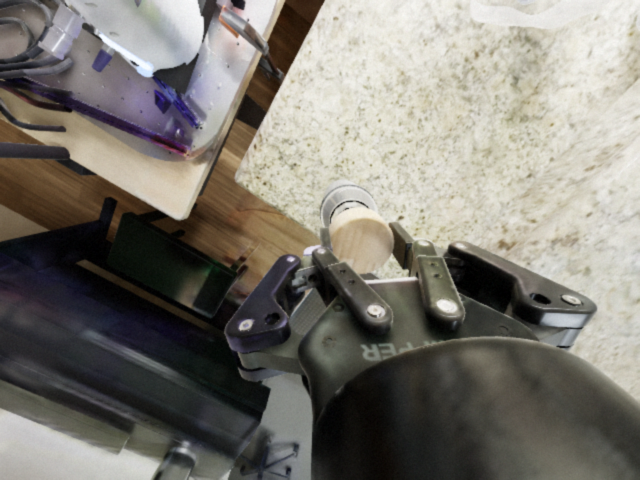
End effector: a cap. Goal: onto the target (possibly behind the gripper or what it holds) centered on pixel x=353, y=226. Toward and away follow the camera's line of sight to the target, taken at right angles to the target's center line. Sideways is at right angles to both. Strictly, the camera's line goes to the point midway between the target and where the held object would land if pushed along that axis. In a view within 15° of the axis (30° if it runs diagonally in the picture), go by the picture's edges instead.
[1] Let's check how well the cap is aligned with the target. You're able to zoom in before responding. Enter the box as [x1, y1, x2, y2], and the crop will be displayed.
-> [310, 190, 410, 290]
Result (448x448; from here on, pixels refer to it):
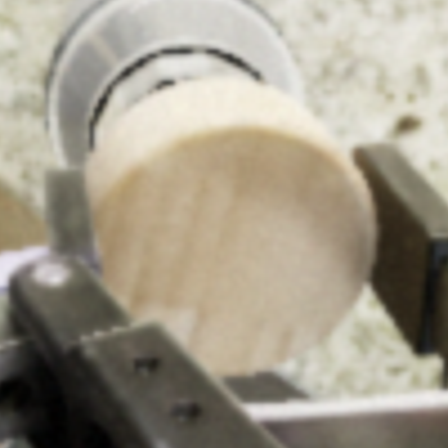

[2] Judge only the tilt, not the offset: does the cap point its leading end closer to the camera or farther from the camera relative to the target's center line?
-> Closer

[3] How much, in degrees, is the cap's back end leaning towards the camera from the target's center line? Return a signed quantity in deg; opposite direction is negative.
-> -8.5
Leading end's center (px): (207, 202)
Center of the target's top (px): (194, 165)
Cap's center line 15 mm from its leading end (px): (223, 237)

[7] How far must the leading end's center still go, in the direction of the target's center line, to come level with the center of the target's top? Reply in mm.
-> Hard to tell from this far: roughly 7 to 29 mm. A closer look would settle it.
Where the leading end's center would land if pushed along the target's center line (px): (194, 167)
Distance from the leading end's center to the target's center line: 0.6 mm
